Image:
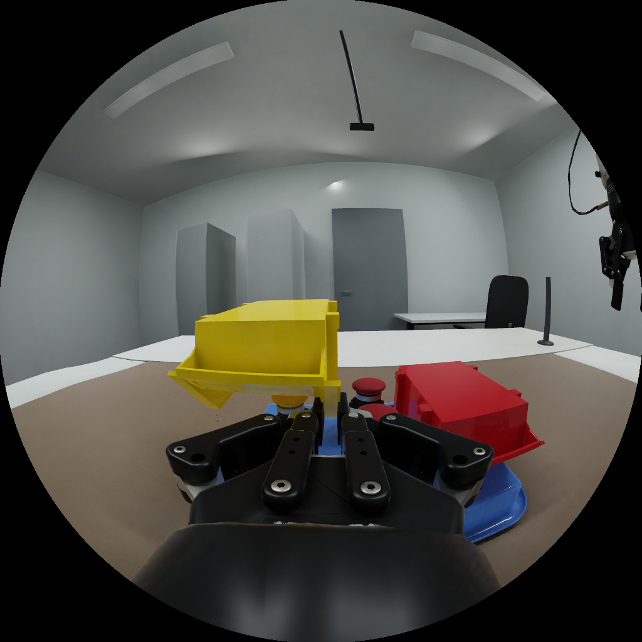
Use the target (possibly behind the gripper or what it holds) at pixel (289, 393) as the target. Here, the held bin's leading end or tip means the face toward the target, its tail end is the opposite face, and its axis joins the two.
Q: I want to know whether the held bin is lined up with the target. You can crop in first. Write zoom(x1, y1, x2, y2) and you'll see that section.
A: zoom(180, 250, 400, 470)
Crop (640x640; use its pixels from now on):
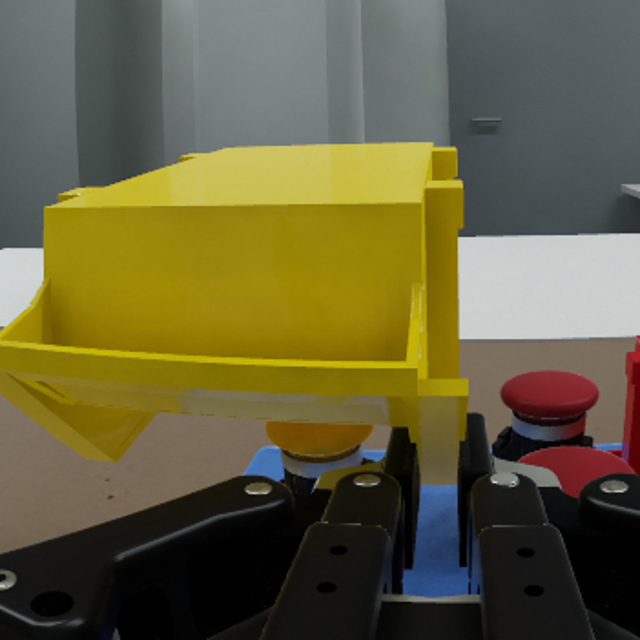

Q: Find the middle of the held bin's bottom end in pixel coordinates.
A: (307, 371)

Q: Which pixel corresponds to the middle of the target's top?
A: (318, 415)

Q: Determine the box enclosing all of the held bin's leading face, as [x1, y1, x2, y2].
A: [82, 305, 461, 488]

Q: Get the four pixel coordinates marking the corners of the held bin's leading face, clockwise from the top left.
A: (227, 305), (455, 307), (461, 488), (82, 460)

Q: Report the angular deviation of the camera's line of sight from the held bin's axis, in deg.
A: 65.1 degrees

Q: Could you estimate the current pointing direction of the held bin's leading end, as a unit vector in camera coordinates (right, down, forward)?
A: [0.02, 0.98, 0.19]

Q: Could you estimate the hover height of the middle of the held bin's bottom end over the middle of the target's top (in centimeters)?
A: 1.49 cm

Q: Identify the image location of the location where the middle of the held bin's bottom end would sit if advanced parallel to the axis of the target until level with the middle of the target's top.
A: (310, 408)

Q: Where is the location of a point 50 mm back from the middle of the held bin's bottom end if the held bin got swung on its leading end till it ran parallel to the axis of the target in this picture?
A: (298, 237)

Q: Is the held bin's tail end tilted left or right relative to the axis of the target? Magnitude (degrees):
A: left, 0.3 degrees

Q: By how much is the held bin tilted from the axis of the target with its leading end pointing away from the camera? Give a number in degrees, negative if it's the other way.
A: 4.4

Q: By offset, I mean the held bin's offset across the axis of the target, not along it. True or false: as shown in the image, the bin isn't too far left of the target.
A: False

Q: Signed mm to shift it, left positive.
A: -2.7 mm

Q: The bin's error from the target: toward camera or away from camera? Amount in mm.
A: Away from camera, 7.1 mm.

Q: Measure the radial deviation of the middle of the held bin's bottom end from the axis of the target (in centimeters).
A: 0.75 cm
